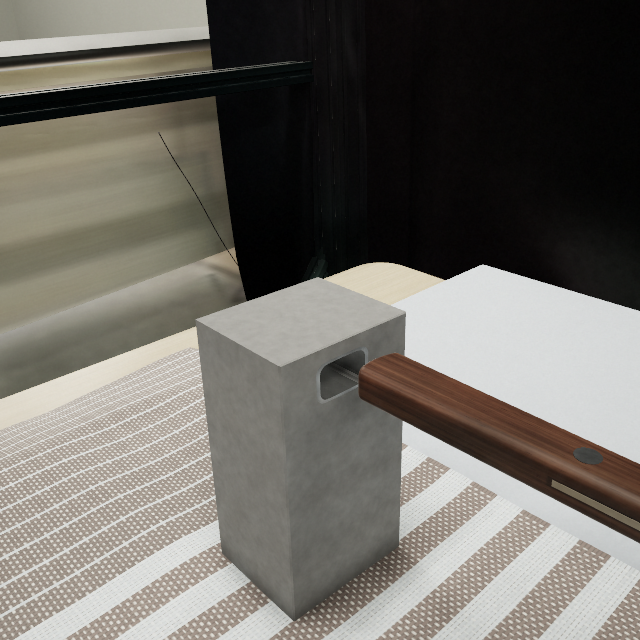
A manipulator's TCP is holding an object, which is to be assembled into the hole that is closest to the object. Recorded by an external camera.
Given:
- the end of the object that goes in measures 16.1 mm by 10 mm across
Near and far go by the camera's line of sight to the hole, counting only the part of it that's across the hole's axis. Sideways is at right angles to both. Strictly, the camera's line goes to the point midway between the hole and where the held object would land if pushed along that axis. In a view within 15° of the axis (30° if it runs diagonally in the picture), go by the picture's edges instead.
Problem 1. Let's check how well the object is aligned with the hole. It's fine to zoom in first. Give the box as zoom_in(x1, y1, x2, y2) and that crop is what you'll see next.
zoom_in(230, 240, 510, 520)
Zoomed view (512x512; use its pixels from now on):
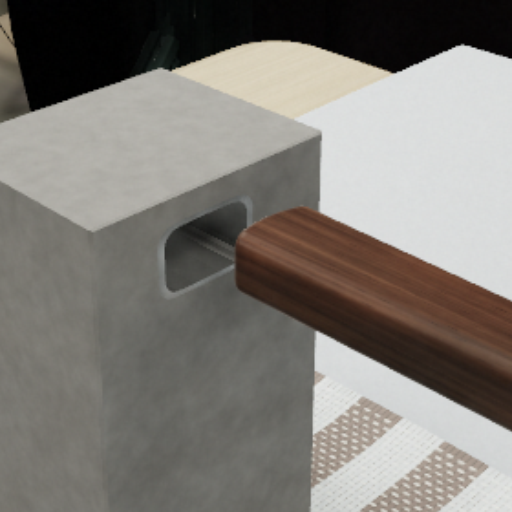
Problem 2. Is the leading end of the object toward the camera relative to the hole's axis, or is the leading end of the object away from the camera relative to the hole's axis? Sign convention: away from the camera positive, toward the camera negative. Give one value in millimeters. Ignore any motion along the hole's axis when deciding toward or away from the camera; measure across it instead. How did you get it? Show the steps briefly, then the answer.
Leading end at [263, 243], hole at [207, 245]
Gap along the axis ≈ 11.8 mm
Pushed straight in, it lands at [208, 216]
Its miss has a component of 11.9 px toward the camera
Scale that way ≈ 4.15 px/mm
Offset = 11.9 / 4.15 = 2.9 mm
=> -2.9
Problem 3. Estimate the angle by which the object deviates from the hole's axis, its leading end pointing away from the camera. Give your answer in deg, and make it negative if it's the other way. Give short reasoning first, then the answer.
If it were straight, the object would be seen about 53° from end-on
It's seen about 53° from end-on
Its back end leans 53 - 53 = 0°
=> 0
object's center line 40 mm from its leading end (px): [491, 355]
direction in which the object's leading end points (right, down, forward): [-0.66, -0.30, 0.69]
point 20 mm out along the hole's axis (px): [301, 295]
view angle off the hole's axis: 50°
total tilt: 0°
